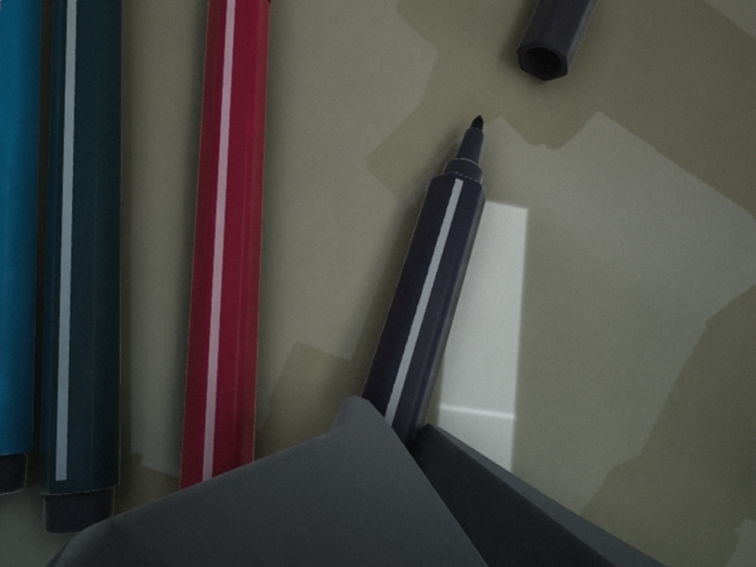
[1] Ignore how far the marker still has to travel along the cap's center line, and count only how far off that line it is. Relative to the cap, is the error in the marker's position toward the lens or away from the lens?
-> Toward the lens
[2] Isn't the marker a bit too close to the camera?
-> Yes
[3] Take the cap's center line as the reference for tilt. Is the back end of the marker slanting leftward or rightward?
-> It slants rightward.
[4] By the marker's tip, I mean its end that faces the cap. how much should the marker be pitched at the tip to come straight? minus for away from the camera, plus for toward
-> +5°
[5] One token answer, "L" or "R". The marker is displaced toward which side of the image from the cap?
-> L
